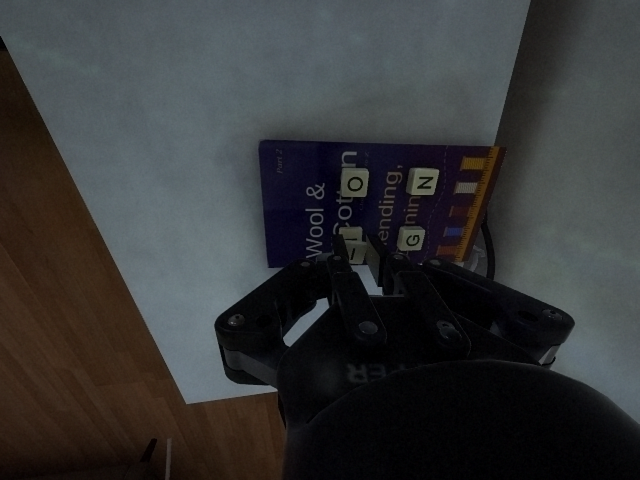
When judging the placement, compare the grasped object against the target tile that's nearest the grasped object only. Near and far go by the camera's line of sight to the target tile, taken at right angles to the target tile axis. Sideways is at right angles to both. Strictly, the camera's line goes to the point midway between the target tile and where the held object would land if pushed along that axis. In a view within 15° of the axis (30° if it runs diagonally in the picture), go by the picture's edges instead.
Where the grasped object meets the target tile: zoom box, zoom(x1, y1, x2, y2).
zoom(300, 190, 400, 290)
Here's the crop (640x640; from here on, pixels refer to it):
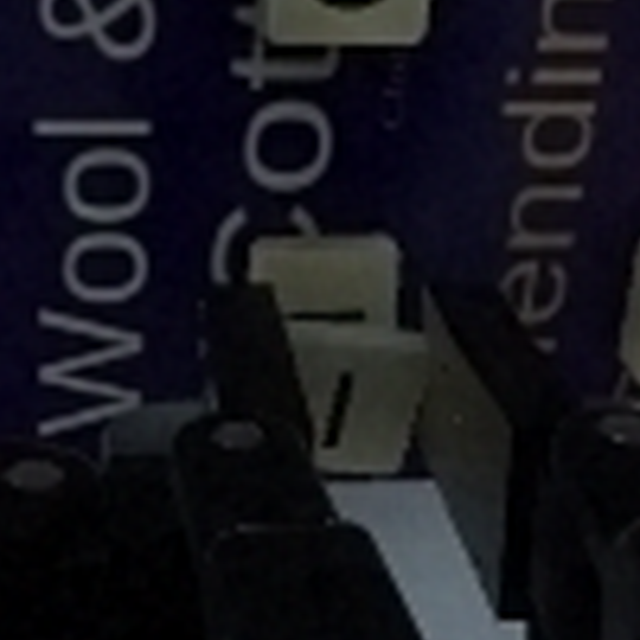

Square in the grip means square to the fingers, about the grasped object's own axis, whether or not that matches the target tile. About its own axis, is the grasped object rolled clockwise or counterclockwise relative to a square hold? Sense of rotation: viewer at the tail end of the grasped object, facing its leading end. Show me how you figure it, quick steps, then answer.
Across its leading end, its midline runs from (254, 382) to (410, 396)
Square in the fingers, that would run from (253, 389) to (412, 388)
So it's rolled about 7° clockwise
Final answer: clockwise

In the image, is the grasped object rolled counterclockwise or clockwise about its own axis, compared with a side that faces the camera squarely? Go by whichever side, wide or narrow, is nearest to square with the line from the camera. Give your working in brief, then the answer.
Across its leading end, its midline runs from (254, 382) to (410, 396)
Square to the camera, that would run from (254, 406) to (411, 371)
So it's rolled about 22° clockwise
Final answer: clockwise

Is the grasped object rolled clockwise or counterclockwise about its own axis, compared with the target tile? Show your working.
Across its leading end, its midline runs from (254, 382) to (410, 396)
Matched to the target tile, that would run from (253, 389) to (412, 389)
So it's rolled about 7° clockwise
Final answer: clockwise

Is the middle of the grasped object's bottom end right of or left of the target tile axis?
left

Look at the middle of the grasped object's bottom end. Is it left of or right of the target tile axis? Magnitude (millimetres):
3.5 mm left
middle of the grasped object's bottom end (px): (332, 389)
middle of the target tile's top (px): (325, 316)
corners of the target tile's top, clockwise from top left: (255, 250), (404, 244), (392, 378), (249, 385)
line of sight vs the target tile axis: 28°
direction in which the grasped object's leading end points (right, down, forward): [-0.02, -0.55, 0.83]
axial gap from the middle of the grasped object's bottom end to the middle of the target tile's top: 16.5 mm
